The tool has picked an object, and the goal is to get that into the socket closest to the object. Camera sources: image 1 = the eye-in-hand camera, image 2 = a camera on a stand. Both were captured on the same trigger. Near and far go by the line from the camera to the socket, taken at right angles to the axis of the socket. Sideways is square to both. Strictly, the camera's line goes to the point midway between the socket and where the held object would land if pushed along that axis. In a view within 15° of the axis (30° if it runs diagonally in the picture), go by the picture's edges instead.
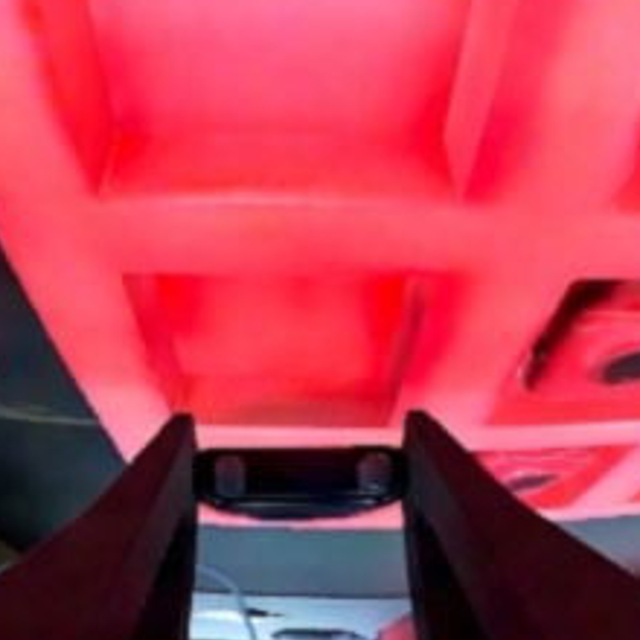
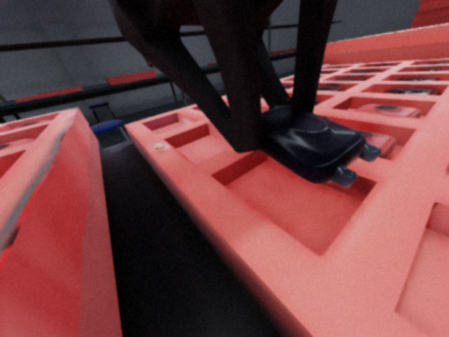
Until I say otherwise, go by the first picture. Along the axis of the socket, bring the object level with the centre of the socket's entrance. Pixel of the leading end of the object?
(300, 371)

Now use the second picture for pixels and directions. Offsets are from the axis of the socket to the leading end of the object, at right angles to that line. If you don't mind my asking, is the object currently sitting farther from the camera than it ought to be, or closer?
farther

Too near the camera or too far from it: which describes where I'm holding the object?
Too far from it.

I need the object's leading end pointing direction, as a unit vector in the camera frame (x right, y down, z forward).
[-0.03, 0.73, 0.68]

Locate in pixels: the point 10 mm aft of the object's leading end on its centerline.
(304, 123)

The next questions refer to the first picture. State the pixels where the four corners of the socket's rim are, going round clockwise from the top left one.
(116, 269), (438, 275), (389, 428), (172, 423)

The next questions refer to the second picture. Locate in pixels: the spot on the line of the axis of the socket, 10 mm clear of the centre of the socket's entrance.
(284, 161)

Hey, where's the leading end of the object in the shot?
(296, 144)

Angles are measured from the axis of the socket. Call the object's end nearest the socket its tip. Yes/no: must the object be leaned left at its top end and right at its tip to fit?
yes

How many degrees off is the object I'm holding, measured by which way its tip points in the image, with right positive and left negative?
-12.1°

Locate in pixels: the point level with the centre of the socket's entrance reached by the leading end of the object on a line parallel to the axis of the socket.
(292, 176)

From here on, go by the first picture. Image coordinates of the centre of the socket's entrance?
(279, 365)

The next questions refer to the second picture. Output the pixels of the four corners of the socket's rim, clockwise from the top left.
(209, 176), (267, 144), (378, 182), (320, 259)

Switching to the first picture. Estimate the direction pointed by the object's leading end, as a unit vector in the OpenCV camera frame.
[0.00, -0.92, 0.38]

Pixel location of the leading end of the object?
(298, 460)

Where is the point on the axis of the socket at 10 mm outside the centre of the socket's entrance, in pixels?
(277, 415)

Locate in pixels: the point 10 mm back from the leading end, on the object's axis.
(299, 516)

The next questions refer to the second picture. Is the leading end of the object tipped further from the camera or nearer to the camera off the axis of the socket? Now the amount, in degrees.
further, 5.0°

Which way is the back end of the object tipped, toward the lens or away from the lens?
Toward the lens

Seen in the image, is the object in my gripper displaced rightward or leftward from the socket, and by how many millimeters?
Rightward, 4 mm

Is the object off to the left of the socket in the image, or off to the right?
It's off to the right.

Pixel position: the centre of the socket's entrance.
(283, 178)

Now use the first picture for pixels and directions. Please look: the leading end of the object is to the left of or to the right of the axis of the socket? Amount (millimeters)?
right, 4 mm

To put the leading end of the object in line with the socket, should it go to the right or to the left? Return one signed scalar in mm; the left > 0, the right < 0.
4

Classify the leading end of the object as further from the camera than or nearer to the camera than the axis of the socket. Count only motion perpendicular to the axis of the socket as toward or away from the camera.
further

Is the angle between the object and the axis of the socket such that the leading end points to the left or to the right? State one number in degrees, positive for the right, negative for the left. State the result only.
-2.3
